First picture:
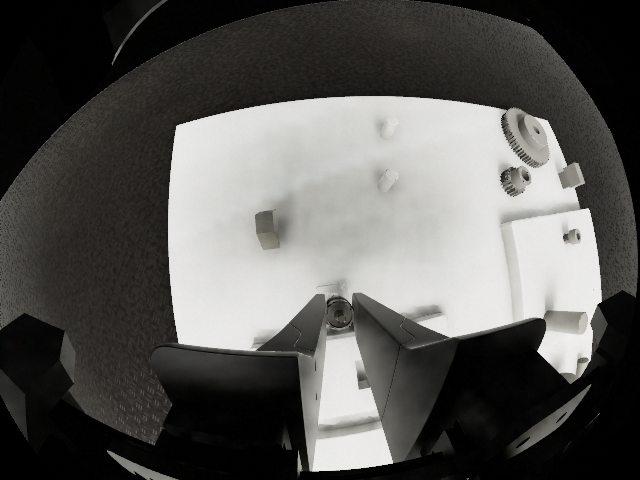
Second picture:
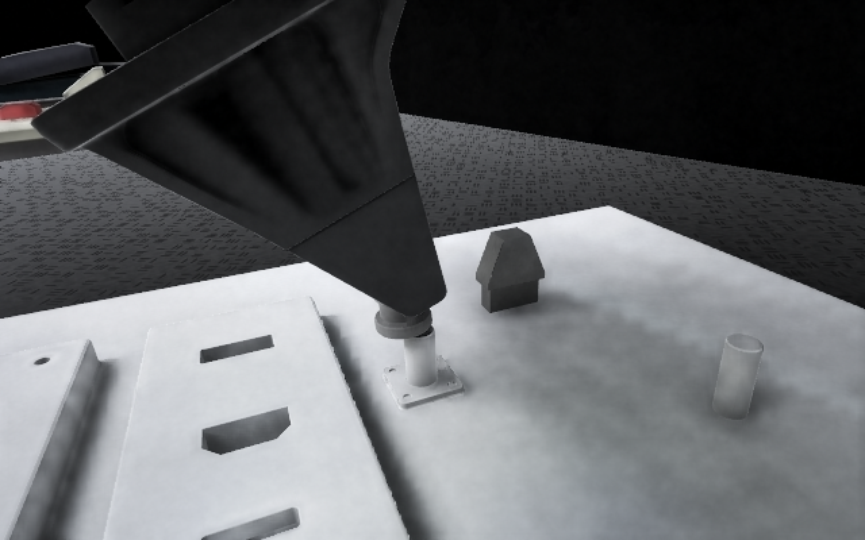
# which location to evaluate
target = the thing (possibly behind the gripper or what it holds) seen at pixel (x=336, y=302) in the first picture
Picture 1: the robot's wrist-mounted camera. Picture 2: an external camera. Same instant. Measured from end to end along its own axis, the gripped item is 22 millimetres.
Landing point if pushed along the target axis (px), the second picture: [404, 332]
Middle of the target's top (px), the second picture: [418, 329]
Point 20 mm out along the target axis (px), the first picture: [340, 306]
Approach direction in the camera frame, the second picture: [0.05, 0.91, 0.41]
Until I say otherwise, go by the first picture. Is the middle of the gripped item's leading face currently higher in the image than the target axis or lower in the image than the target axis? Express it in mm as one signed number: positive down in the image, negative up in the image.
3.6
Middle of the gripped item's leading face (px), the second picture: [404, 325]
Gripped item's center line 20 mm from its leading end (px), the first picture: [341, 318]
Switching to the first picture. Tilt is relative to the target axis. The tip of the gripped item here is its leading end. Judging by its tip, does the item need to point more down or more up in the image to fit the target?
down
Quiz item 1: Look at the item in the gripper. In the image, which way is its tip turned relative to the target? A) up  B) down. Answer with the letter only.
A
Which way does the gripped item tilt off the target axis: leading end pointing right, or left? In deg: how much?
Right, 0.4°
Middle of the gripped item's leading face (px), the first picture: [336, 310]
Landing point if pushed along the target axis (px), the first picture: [336, 309]
